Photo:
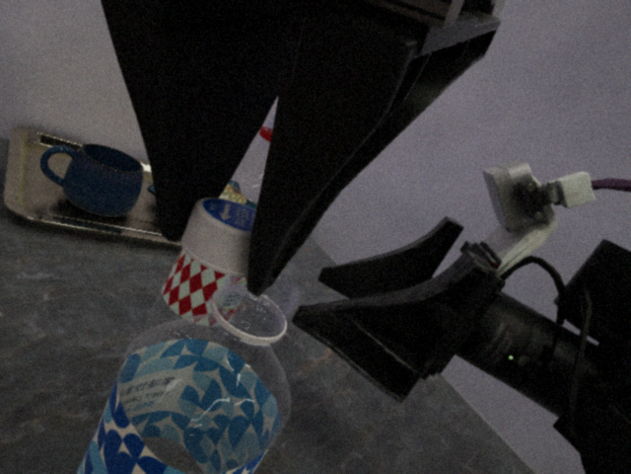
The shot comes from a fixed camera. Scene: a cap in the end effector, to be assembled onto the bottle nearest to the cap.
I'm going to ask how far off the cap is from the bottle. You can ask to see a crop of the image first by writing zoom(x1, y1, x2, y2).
zoom(70, 150, 320, 400)
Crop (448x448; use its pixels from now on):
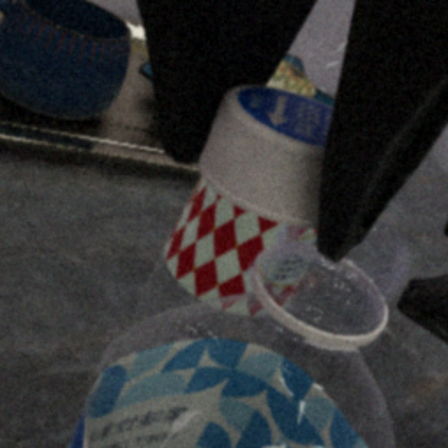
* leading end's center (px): [277, 185]
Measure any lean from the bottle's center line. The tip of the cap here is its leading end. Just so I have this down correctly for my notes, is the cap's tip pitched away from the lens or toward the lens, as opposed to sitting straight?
Toward
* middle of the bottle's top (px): [355, 229]
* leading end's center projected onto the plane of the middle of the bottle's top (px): [272, 195]
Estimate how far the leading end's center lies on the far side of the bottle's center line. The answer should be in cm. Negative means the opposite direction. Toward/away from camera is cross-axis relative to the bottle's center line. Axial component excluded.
-0.2
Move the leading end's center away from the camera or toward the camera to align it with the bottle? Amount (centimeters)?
0.2 cm away
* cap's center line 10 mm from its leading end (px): [294, 139]
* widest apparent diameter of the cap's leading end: 160 px
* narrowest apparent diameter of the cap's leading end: 65 px
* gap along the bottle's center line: 0.2 cm
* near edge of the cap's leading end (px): [255, 215]
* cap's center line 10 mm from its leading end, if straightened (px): [298, 141]
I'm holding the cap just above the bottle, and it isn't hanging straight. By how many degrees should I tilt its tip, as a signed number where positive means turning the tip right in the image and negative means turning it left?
-5°
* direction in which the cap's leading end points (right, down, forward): [-0.40, 0.87, 0.29]
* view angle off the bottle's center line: 64 degrees
